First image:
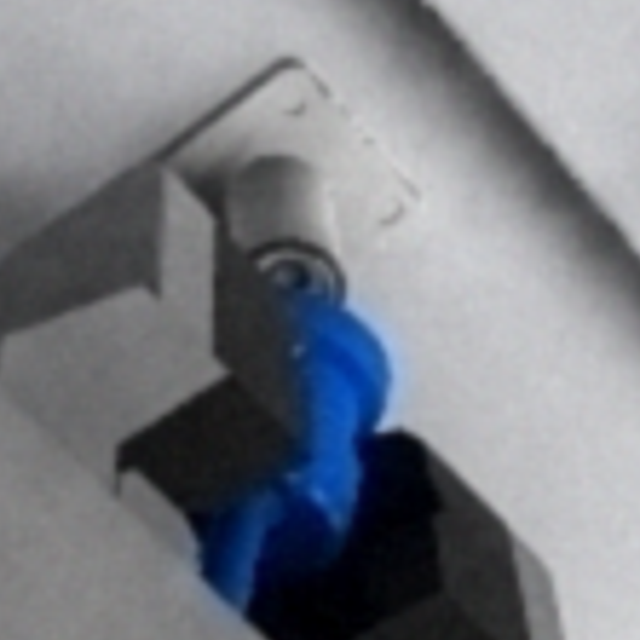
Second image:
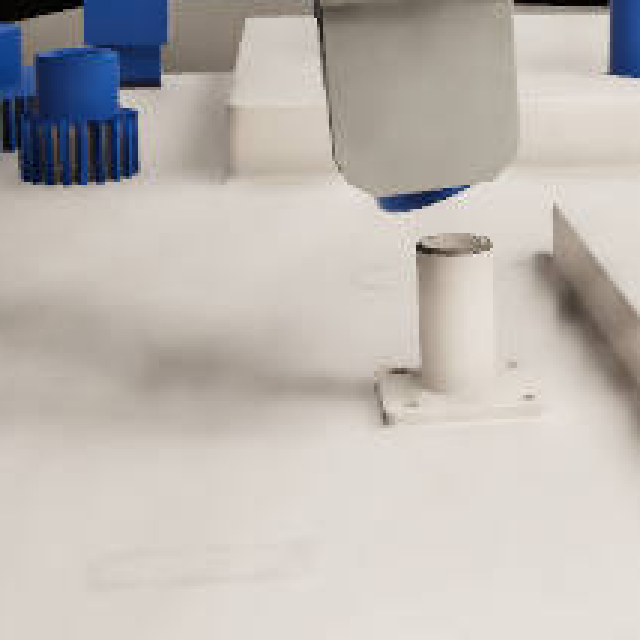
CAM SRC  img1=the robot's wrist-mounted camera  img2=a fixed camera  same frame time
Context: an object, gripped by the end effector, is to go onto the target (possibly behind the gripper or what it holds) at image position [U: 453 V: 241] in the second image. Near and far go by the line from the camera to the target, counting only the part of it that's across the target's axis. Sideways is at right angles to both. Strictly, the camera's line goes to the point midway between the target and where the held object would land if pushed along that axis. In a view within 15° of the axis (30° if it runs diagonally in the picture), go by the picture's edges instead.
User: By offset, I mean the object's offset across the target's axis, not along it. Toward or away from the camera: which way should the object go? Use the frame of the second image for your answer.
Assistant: Away from the camera
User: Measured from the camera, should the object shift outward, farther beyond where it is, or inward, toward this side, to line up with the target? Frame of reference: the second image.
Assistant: Outward
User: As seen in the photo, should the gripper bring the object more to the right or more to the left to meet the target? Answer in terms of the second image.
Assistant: It should bring it more to the right.
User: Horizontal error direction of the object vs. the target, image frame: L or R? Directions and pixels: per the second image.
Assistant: L
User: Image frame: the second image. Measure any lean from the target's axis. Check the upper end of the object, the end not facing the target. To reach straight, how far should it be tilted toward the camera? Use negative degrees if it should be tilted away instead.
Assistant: -4.6°
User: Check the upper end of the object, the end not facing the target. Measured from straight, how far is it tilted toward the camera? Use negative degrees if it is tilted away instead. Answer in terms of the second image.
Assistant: 4.6°
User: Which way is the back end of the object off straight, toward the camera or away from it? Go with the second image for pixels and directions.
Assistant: Toward the camera, by 4.6°.
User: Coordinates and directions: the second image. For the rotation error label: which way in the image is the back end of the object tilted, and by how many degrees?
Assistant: Left, 21.4°
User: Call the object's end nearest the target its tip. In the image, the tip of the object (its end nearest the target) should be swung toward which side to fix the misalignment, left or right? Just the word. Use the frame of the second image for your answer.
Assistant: left
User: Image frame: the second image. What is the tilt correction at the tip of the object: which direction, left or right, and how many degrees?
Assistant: Left, 21.4°
